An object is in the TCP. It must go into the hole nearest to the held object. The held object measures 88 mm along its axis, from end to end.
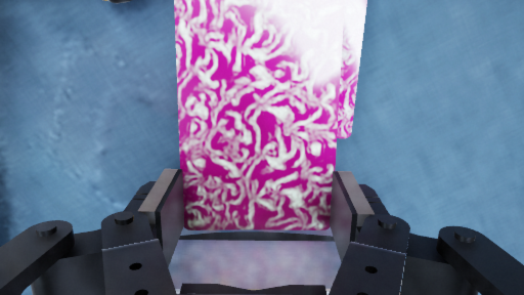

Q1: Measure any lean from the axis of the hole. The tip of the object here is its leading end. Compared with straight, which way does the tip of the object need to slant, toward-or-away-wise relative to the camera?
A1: Away from the camera
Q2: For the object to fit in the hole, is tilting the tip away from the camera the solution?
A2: Yes
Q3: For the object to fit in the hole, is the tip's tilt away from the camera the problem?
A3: No
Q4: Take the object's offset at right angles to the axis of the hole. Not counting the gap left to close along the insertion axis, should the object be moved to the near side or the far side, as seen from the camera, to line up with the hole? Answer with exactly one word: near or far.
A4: far
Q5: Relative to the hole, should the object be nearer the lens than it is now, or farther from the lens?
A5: Farther
